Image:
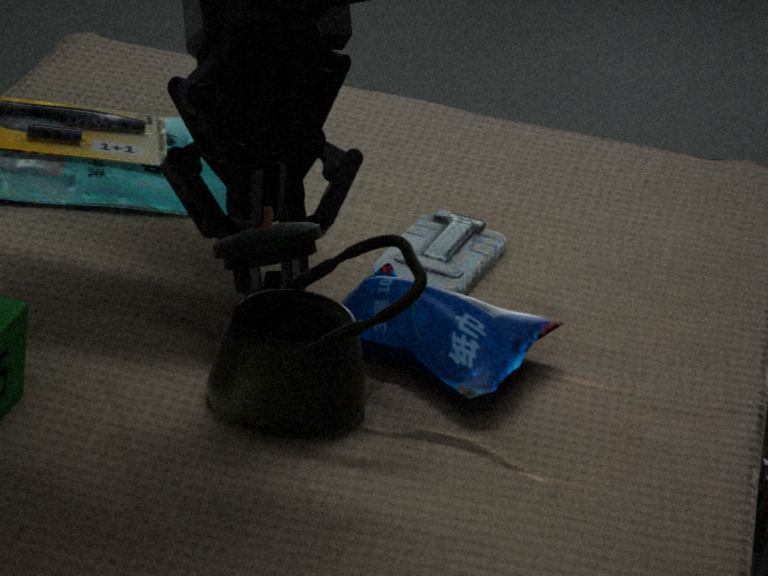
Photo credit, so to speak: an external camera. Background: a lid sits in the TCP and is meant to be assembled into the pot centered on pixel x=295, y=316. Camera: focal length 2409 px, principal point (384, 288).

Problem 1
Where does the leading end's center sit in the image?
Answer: (270, 260)

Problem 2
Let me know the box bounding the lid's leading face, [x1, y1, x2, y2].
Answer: [224, 249, 317, 270]

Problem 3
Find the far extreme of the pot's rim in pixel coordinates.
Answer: (298, 290)

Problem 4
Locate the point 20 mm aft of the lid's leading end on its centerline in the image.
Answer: (264, 227)

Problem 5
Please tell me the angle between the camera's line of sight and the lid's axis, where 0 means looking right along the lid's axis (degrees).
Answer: 84°

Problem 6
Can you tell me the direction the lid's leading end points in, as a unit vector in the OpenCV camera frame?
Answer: [0.19, 0.97, 0.12]

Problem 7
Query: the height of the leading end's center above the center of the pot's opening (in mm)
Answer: 43 mm

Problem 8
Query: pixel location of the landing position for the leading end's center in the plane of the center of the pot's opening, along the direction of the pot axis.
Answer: (263, 323)

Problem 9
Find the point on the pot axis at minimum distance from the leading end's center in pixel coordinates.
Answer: (302, 252)

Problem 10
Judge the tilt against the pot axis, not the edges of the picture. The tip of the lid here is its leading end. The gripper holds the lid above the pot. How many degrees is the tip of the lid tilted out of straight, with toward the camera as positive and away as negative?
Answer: +20°

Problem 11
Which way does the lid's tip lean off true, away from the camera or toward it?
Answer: Toward

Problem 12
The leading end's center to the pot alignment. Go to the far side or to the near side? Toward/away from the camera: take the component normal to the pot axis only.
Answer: Far side
